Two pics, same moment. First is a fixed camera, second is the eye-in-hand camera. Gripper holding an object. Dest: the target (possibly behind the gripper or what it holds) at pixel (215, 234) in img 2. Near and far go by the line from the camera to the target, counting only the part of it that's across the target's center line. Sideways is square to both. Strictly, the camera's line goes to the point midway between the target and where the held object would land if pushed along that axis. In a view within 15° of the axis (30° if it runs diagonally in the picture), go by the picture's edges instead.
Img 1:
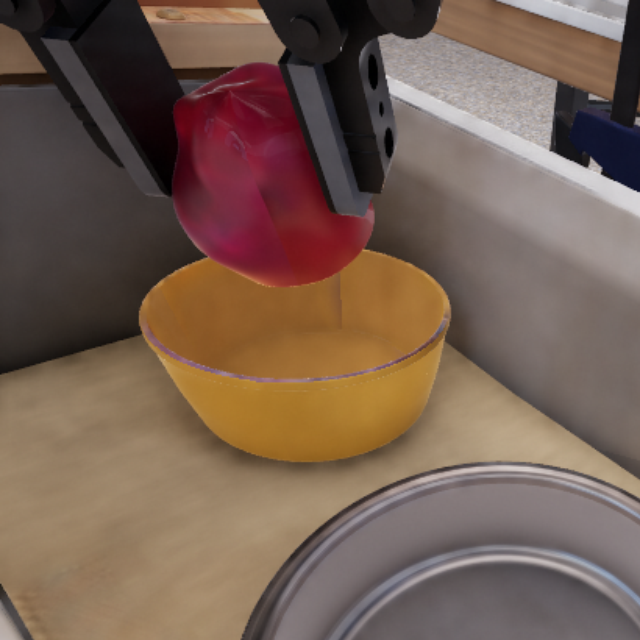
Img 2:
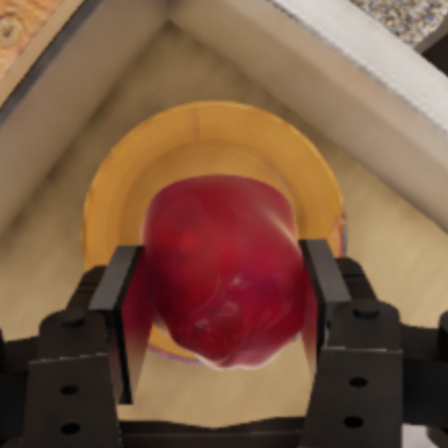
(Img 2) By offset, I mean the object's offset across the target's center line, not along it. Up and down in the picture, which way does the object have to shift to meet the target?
Up
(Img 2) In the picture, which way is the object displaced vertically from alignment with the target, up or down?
Down
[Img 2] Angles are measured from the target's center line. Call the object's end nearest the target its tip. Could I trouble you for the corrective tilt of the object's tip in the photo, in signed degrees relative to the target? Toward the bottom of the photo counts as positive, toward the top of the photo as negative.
+32°
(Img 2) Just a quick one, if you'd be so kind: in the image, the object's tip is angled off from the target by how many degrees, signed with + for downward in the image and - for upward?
-32°
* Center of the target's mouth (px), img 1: [306, 303]
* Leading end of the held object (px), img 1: [290, 217]
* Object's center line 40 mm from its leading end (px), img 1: [241, 99]
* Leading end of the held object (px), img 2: [216, 239]
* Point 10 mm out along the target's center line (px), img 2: [216, 234]
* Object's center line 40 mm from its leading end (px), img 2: [241, 338]
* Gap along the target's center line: 26.0 mm
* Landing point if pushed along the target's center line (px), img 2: [213, 238]
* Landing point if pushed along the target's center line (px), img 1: [302, 305]
